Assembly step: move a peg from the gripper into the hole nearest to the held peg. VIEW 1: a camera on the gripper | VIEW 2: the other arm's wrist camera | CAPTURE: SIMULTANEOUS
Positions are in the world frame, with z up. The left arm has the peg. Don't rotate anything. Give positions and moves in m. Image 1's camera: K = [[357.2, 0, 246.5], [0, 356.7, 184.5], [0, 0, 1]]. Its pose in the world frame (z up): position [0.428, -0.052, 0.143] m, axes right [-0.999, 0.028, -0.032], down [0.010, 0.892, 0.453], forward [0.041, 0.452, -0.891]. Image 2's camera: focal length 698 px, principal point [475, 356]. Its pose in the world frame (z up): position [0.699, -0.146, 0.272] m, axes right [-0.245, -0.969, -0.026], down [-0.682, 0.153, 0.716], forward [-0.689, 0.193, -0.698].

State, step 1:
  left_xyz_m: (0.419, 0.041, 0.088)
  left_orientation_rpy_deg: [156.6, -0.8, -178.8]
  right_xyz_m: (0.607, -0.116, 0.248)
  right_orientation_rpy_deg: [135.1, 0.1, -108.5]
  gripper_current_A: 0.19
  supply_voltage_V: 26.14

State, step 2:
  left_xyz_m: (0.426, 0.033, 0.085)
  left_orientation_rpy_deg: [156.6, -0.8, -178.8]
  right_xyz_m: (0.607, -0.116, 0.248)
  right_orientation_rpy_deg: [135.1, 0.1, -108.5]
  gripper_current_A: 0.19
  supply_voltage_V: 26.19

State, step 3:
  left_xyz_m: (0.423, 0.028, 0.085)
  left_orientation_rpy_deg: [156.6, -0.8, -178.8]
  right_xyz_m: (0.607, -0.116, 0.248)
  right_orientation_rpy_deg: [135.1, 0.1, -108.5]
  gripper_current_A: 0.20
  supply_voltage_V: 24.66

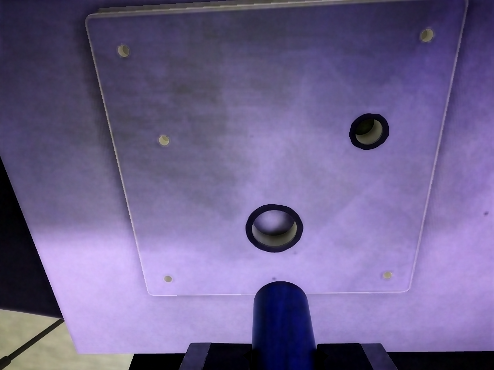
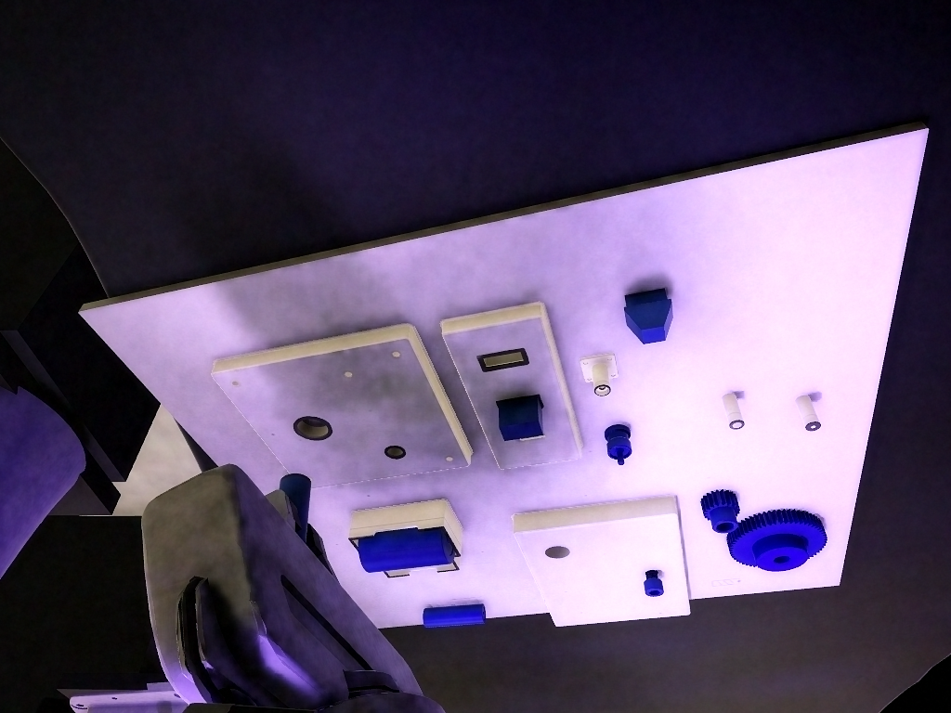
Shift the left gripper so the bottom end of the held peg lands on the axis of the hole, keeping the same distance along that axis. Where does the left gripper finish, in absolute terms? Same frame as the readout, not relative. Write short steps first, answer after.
Now at (0.423, 0.028, 0.085)
Move by (0.001, -0.003, 0.000)
x: 0.423 + 0.001 = 0.424
y: 0.028 - 0.003 = 0.025
z: 0.085 + 0.000 = 0.085
So: (0.424, 0.025, 0.085)
